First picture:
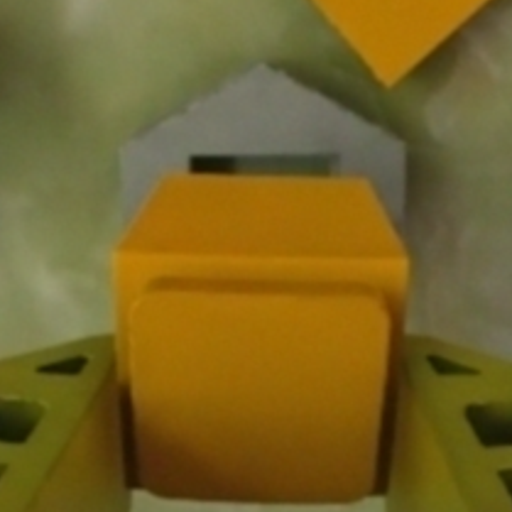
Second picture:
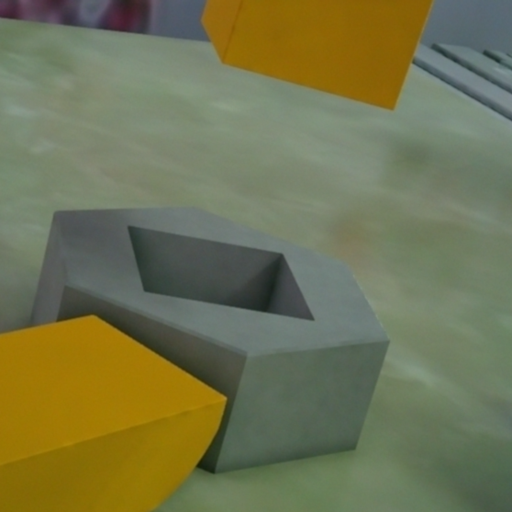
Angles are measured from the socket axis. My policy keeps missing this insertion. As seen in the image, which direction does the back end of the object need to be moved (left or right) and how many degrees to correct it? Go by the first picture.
Right, 3 degrees
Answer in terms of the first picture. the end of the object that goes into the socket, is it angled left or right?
right
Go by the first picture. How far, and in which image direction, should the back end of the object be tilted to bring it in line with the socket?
3° to the right
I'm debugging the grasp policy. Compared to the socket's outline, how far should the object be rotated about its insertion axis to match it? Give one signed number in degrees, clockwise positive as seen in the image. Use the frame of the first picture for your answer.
-2°
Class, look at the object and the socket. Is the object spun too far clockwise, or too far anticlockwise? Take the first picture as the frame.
clockwise
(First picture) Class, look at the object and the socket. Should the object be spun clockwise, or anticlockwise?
anticlockwise
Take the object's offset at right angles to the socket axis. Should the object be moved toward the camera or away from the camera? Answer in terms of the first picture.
away from the camera
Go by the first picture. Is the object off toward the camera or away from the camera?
toward the camera
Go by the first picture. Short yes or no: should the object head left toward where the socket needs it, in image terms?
No
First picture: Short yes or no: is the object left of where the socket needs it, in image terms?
Yes
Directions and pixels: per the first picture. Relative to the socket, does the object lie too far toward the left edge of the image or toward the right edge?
It lies too far toward the left edge.
